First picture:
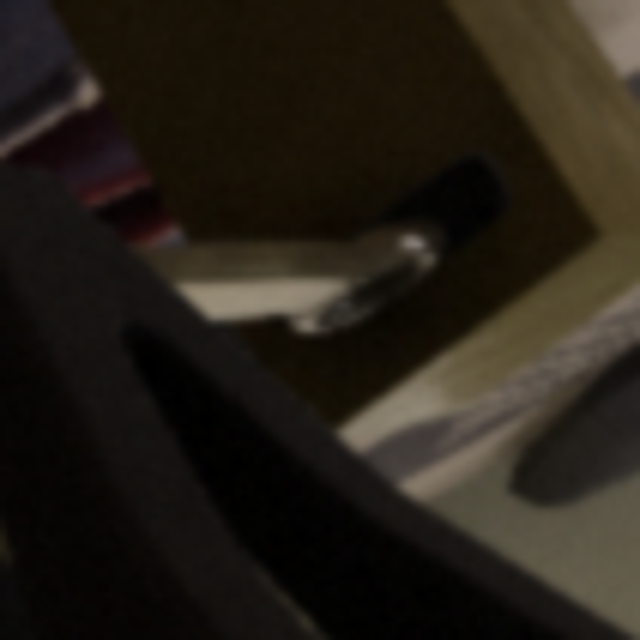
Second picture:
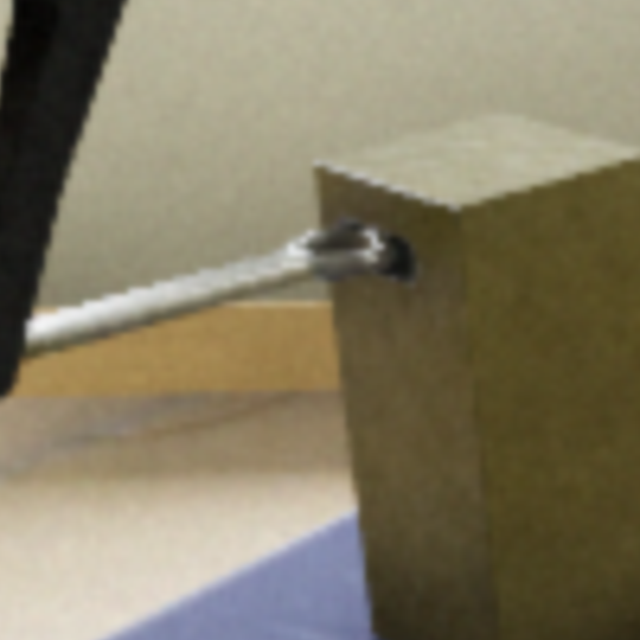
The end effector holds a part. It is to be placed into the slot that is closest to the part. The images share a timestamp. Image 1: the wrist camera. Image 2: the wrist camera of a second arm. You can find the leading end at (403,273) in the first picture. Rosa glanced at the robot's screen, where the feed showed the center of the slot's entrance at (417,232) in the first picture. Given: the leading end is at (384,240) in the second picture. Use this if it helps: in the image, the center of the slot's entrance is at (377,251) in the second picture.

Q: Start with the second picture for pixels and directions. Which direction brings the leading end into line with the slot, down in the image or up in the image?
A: Down
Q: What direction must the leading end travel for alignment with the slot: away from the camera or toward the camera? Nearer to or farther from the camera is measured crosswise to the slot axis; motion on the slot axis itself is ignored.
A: Away
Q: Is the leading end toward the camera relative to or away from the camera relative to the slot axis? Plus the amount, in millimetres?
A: 4.3 mm toward
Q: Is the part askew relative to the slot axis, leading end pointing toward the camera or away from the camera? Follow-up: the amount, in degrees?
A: 1 deg toward
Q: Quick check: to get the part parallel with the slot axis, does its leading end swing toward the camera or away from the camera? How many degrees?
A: 1 deg away
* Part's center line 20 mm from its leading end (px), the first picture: (315,278)
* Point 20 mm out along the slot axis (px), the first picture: (328,237)
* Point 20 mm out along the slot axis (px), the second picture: (278,279)
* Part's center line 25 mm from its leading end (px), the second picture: (257,275)
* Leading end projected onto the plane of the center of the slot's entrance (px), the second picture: (387,239)
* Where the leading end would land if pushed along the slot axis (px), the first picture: (405,273)
